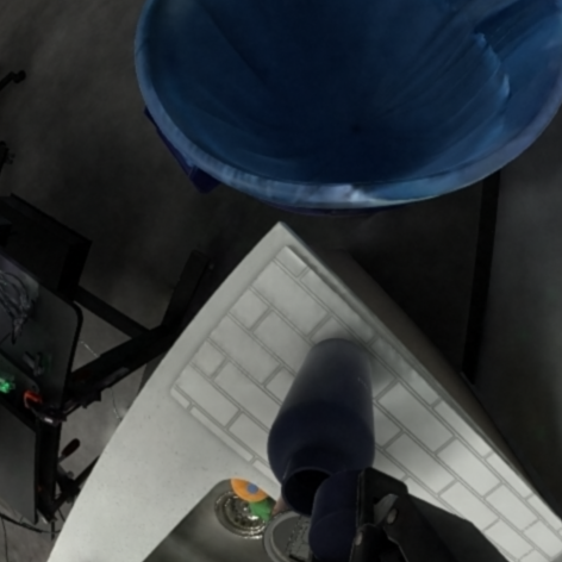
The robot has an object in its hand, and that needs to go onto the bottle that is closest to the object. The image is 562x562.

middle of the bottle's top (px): x=313, y=493
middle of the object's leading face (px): x=358, y=503
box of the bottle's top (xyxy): [281, 466, 345, 518]
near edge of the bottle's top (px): x=314, y=466
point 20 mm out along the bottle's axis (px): x=309, y=516
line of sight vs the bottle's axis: 38°
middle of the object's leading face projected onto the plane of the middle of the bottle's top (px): x=359, y=473
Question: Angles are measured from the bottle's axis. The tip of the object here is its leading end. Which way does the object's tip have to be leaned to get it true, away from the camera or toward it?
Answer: Away
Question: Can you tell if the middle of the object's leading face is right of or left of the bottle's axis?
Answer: right
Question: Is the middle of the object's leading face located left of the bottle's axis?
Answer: no
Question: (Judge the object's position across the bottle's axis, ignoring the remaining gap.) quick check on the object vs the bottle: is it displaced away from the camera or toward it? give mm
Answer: toward the camera, 17 mm
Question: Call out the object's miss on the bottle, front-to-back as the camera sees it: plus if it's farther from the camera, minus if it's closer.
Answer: -17 mm
